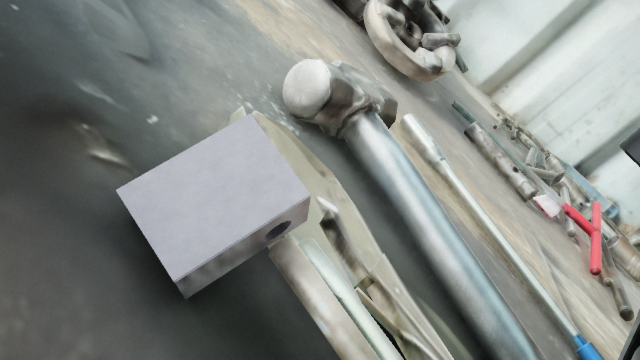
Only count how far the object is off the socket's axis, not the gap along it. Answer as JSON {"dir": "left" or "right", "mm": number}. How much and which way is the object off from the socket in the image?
{"dir": "left", "mm": 2.0}
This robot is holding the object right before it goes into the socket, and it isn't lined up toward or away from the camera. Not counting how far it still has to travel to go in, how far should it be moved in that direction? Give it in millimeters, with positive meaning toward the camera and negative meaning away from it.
+7.5 mm
